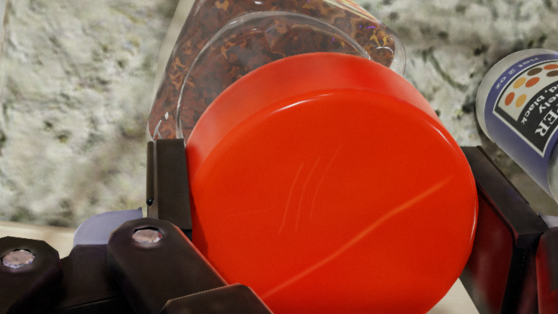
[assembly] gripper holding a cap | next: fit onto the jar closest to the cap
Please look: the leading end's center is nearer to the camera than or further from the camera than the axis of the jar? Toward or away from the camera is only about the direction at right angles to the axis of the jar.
further
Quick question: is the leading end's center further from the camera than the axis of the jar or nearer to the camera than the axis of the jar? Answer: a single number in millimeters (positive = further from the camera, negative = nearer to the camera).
3.9
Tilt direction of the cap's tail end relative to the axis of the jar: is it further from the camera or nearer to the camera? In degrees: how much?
5.3° further
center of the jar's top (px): (289, 143)
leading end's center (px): (313, 181)
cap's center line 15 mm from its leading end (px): (325, 215)
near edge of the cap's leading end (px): (272, 58)
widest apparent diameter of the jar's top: 224 px
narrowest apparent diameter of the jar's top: 209 px
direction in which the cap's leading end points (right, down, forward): [-0.05, -0.42, 0.91]
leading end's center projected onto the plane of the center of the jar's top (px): (303, 155)
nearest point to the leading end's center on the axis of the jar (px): (297, 167)
